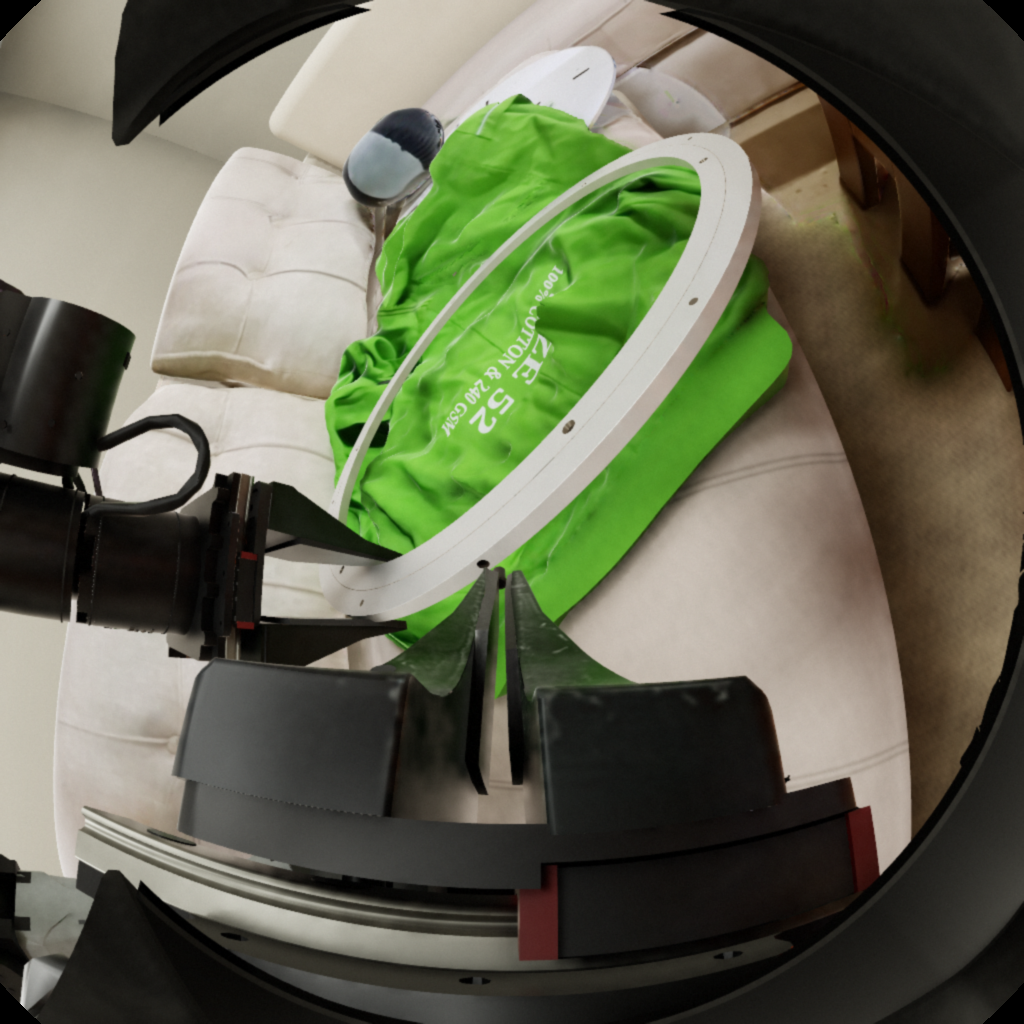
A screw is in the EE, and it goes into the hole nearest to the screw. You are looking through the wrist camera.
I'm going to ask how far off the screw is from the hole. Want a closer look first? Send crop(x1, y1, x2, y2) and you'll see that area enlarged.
crop(460, 510, 560, 610)
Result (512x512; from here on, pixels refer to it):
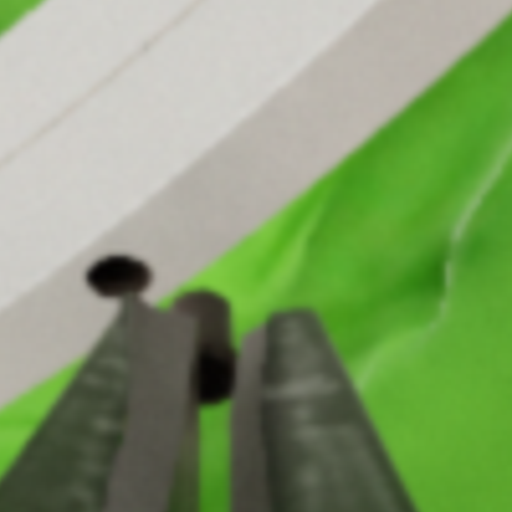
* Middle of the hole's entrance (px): (119, 277)
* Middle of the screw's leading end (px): (200, 314)
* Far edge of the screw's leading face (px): (200, 340)
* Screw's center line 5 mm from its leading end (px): (202, 361)
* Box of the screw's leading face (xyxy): [168, 288, 232, 339]
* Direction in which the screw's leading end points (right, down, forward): [-0.05, -0.49, 0.87]
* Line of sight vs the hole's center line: 50 degrees
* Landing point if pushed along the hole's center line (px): (198, 250)
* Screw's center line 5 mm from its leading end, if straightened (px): (201, 375)

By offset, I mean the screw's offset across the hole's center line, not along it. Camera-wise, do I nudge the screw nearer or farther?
farther

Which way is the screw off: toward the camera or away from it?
Toward the camera, 3 mm.

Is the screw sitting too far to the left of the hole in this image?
No

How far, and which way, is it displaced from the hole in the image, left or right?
5 mm right

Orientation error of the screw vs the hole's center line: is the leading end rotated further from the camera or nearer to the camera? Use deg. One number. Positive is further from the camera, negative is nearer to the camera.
14

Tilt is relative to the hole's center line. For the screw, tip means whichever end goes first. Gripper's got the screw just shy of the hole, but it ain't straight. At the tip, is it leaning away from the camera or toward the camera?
Away
